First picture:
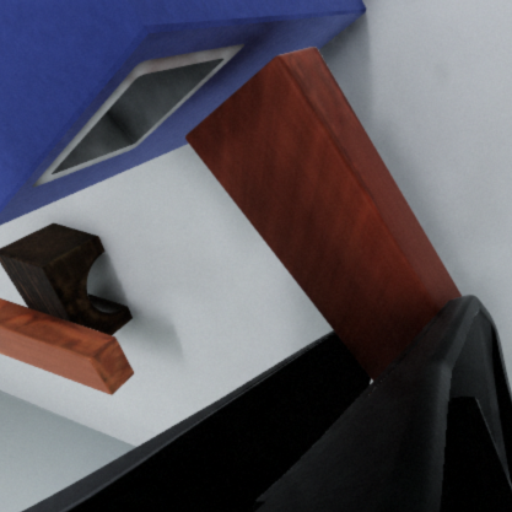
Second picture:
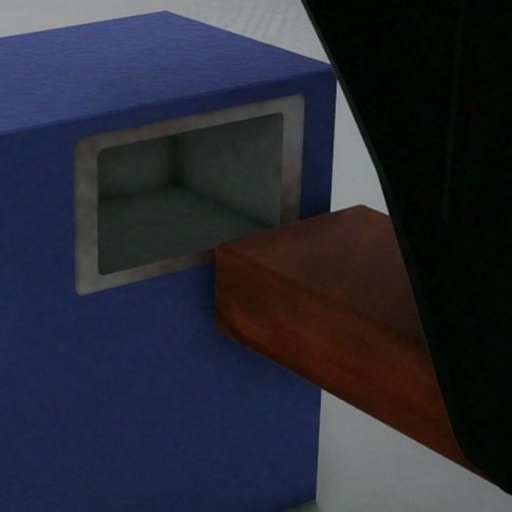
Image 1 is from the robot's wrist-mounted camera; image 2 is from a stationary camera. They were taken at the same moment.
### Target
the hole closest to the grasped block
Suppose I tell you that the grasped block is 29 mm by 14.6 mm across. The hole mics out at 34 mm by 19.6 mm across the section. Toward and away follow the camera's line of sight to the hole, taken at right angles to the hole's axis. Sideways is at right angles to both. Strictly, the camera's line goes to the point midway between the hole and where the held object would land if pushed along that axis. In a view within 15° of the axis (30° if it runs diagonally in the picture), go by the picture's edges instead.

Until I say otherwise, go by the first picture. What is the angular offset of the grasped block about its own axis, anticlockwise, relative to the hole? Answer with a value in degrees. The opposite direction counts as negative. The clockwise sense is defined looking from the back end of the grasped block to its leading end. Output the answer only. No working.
1

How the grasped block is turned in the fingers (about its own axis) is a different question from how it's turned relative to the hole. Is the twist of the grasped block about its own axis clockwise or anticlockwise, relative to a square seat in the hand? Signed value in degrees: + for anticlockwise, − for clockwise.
1

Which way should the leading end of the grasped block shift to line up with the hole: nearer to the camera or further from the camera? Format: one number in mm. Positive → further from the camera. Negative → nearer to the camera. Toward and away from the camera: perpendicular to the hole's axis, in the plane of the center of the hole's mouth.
0.0

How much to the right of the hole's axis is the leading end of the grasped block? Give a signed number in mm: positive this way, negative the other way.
19.4

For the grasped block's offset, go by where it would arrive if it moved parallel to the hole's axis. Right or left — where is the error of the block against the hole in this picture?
Right

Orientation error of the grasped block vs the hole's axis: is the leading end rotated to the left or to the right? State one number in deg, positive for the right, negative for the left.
0
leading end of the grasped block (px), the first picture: (247, 91)
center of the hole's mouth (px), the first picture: (136, 117)
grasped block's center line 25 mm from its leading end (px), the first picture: (320, 199)
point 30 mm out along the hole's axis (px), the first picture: (242, 249)
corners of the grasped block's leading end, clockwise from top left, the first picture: (181, 137), (276, 53), (316, 43), (227, 118)
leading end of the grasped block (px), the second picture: (288, 265)
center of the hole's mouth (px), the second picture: (192, 192)
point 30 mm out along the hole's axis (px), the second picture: (321, 252)
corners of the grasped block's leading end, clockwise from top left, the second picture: (213, 242), (361, 201), (358, 287), (212, 331)
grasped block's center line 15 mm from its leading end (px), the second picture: (353, 296)
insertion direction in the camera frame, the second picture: [-0.53, -0.33, 0.78]
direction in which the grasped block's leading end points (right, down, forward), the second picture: [-0.53, -0.33, 0.78]
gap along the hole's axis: 5.7 mm
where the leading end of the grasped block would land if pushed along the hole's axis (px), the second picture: (265, 254)
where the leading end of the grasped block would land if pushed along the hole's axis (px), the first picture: (228, 63)
